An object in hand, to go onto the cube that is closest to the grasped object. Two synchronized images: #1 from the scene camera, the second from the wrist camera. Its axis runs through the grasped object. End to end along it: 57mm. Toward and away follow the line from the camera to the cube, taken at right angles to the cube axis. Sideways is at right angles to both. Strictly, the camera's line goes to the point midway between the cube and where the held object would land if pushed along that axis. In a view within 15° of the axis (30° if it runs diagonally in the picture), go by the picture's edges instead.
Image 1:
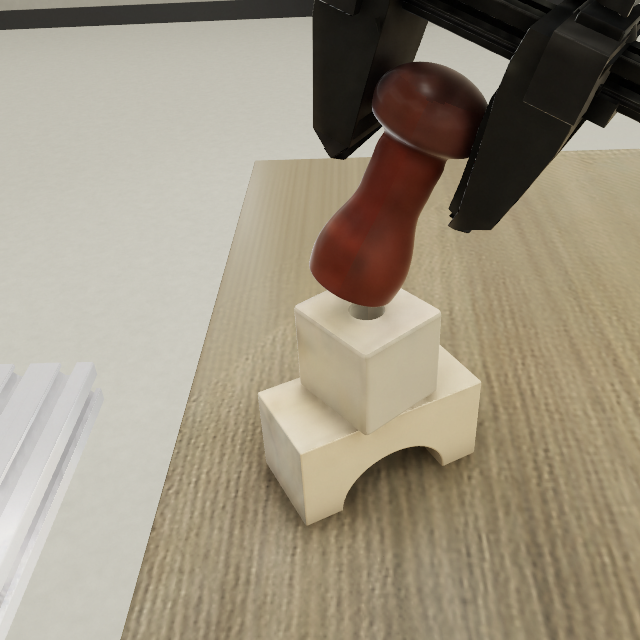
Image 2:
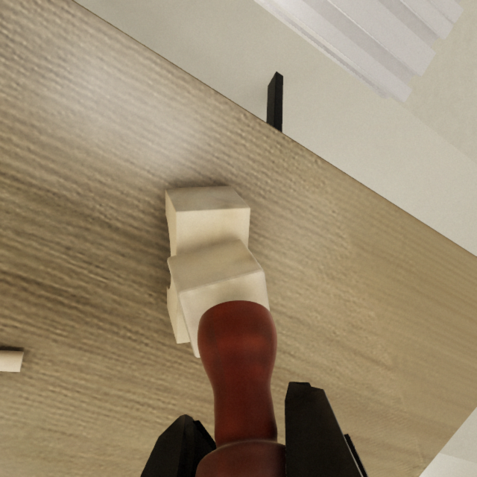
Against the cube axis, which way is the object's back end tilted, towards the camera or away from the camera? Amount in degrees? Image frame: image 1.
Away, 3°

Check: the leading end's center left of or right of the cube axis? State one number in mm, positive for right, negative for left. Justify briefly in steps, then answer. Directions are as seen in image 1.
Leading end at (350, 280), cube at (367, 307)
Gap along the axis ≈ 10.9 mm
Pushed straight on, it lands at (351, 315)
Its miss has a component of 16.0 px left
Scale that way ≈ 3.71 px/mm
Offset = 16.0 / 3.71 = 4.3 mm
=> -4.3

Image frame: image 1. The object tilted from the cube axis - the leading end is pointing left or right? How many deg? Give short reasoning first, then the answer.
Leading end at (350, 280)
50 mm back along its center line: (437, 100)
If it were straight, that would be at (345, 87)
The difference has a component of 92.5 px right
At about 4.52 px/mm, that's 92.5 / 4.52 = 20.5 mm
Its back end leans asin(20.5 / 50) = 24° that way, so its leading end points left
=> Left, 24°

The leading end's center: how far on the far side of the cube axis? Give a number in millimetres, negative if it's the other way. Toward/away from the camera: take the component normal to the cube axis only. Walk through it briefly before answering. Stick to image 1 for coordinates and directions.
Image 1: leading end at (350, 280), cube at (367, 307)
Image 2: leading end at (235, 321), cube at (228, 316)
Let g be the gap along the axis, d the offset away from image 1's camera, and s the offset to the right in image 1
s ≈ -4.3 mm
In image 1 it looks 7.1 mm out along the axis: 0.83 g + 0.56 d + 0.01 s = 7.1
In image 2 it looks 1.3 mm across the axis (right is positive): 0.61 d - 0.8 s = 1.3
Solving: g = 11.0 mm, d = -3.5 mm
=> -3.5
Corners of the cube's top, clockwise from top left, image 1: (291, 304), (369, 268), (445, 310), (364, 355)
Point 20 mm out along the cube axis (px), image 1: (366, 243)
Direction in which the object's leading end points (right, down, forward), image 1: [-0.37, 0.78, 0.51]
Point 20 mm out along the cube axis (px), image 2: (245, 351)
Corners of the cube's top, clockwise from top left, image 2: (178, 294), (265, 269), (274, 336), (194, 361)
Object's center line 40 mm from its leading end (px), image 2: (247, 450)
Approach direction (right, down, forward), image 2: [-0.28, -0.40, 0.88]
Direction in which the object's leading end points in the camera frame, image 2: [-0.08, -0.72, 0.69]
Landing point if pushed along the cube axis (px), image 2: (227, 303)

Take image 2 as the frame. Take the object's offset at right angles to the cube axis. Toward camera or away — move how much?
5.4 mm away from the camera.
